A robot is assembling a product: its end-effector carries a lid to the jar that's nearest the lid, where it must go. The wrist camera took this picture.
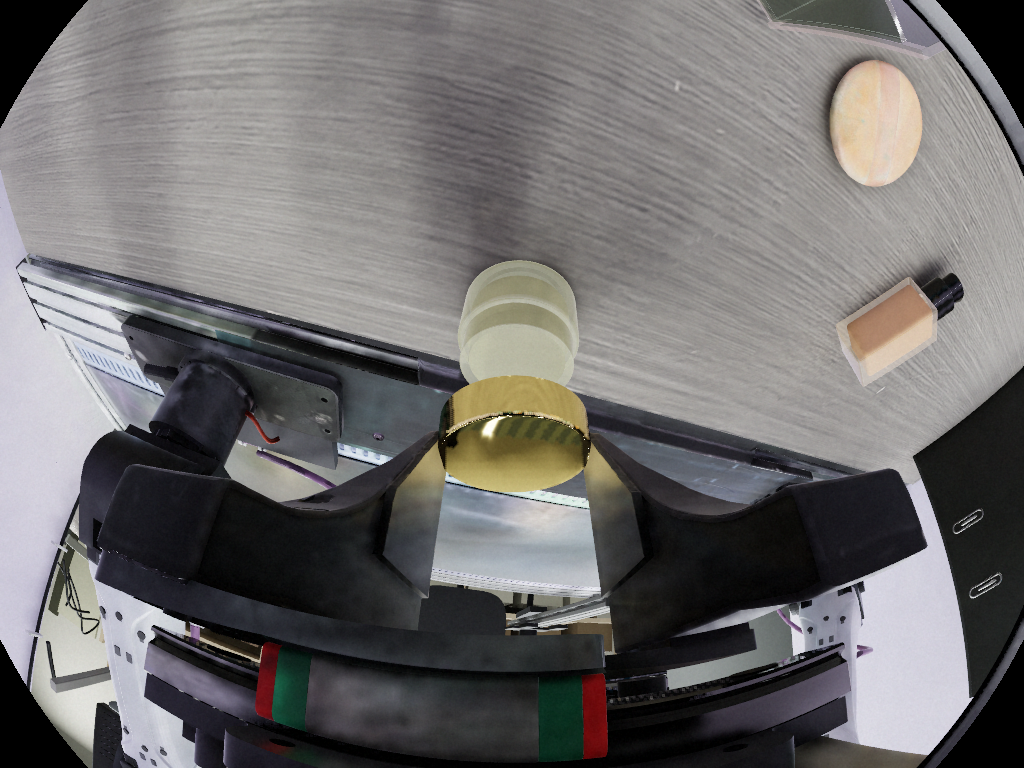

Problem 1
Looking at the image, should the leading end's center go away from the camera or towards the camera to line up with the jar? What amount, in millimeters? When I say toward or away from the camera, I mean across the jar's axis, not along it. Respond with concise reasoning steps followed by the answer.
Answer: Leading end at (513, 424), jar at (516, 367)
Gap along the axis ≈ 27.3 mm
Pushed straight on, it lands at (517, 370)
Its miss has a component of 3.4 px away from the camera
Scale that way ≈ 1.62 px/mm
Offset = 3.4 / 1.62 = 2.1 mm
Answer: Towards, 2.1 mm
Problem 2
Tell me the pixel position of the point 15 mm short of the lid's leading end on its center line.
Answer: (514, 458)
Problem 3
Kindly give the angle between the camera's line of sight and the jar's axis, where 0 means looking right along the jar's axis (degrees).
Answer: 47 degrees
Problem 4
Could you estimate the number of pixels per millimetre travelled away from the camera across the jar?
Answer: 1.6
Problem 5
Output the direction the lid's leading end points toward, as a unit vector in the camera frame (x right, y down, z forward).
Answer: [-0.01, -0.75, 0.66]
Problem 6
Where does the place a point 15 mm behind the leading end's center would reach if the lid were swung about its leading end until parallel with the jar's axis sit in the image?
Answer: (511, 458)
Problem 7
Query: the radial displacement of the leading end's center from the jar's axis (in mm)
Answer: 2.1 mm
